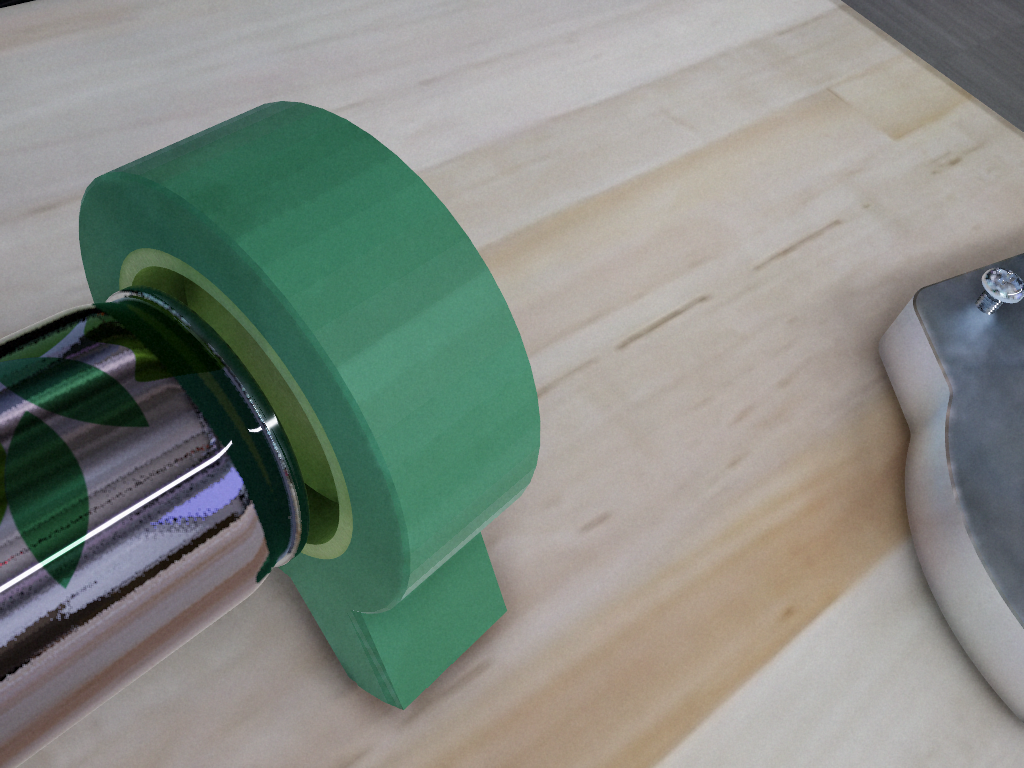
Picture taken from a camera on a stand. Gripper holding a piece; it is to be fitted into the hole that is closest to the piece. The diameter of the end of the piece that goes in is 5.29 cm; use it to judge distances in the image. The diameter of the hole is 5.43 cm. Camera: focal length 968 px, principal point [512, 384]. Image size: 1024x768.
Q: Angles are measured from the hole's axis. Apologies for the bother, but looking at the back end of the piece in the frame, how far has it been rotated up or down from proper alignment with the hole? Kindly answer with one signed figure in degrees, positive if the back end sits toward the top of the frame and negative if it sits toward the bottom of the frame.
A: +2°
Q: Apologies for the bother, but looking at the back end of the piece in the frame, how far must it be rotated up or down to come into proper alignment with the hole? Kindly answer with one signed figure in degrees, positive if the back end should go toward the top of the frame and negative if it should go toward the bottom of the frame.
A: -2°
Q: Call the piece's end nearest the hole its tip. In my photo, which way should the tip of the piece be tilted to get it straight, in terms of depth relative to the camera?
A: Toward the camera
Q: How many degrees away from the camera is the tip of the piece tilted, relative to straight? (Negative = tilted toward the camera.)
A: 4°
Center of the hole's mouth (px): [230, 412]
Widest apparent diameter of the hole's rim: 330 px
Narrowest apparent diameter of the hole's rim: 111 px
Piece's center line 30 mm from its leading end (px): [35, 528]
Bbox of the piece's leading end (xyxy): [112, 284, 311, 558]
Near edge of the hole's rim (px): [283, 378]
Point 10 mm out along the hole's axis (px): [179, 445]
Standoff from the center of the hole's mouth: 4.8 mm
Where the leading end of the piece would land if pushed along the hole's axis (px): [231, 412]
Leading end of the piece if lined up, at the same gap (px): [206, 427]
